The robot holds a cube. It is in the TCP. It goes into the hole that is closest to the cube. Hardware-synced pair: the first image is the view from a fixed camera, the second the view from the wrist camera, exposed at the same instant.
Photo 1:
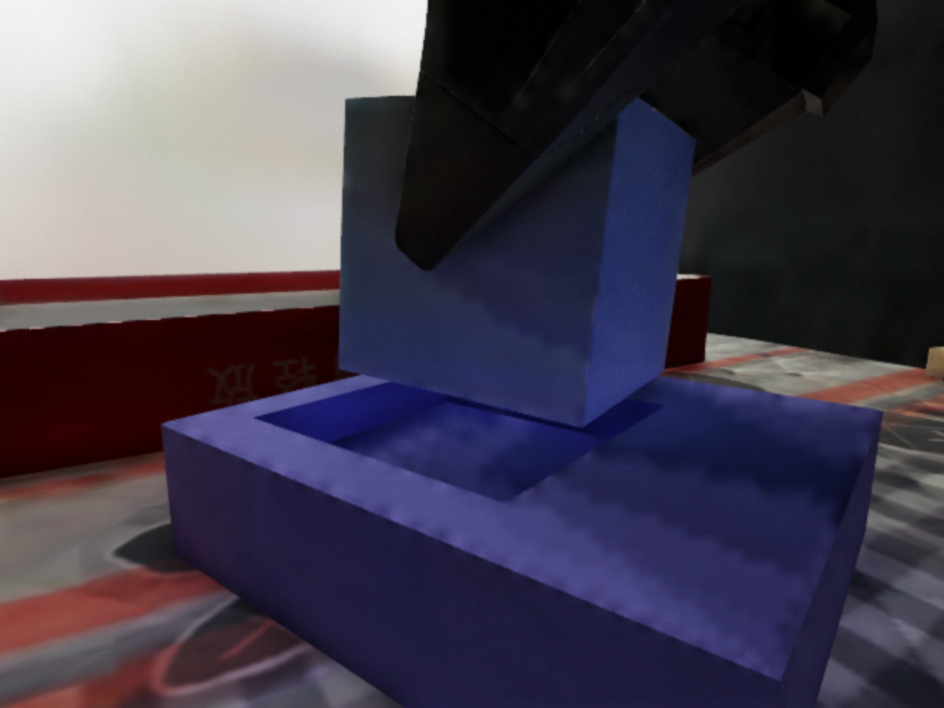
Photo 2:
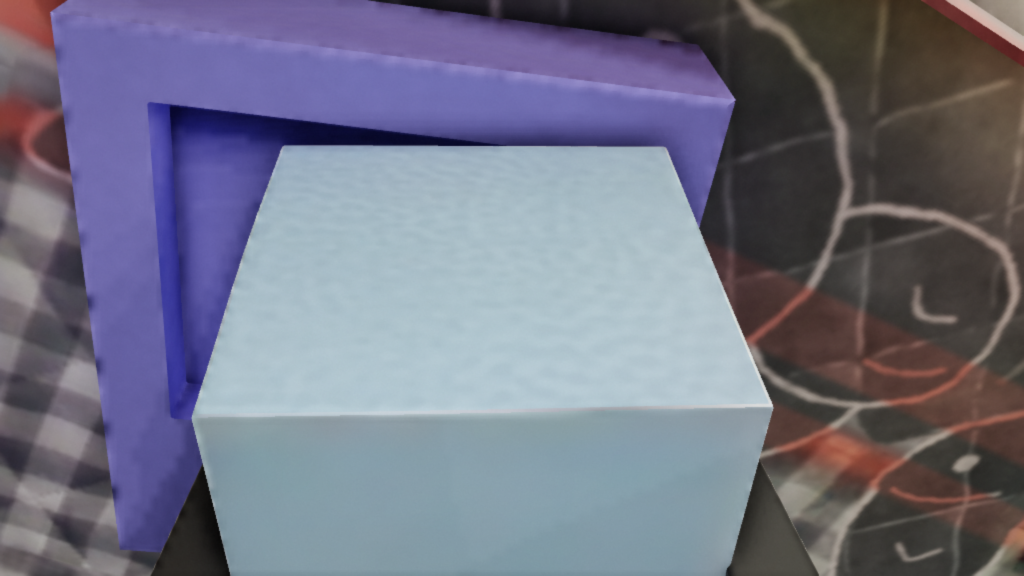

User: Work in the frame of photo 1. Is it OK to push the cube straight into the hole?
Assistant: No. Tilt the cube's tail end 4 degrees left, pivoting on its leading end. Roll it 7 degrees clockwise, as seen from its tail end. Move the cube 10.2 mm left and 21.0 mm to the near side. Then slide it straight in.
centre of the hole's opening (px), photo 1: (466, 411)
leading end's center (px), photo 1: (511, 371)
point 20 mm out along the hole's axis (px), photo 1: (467, 319)
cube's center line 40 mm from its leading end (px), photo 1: (525, 206)
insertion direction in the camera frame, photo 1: [0.00, 0.98, 0.20]
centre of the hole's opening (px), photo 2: (343, 295)
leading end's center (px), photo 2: (475, 302)
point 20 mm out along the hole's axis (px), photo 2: (327, 363)
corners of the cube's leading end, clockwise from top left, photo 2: (281, 144), (667, 144), (627, 425), (319, 430)
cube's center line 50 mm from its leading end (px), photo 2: (483, 534)
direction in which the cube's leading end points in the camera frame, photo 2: [-0.05, -0.58, 0.81]
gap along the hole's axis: 4.1 mm
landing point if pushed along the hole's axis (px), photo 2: (475, 289)
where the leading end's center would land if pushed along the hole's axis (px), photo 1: (511, 387)
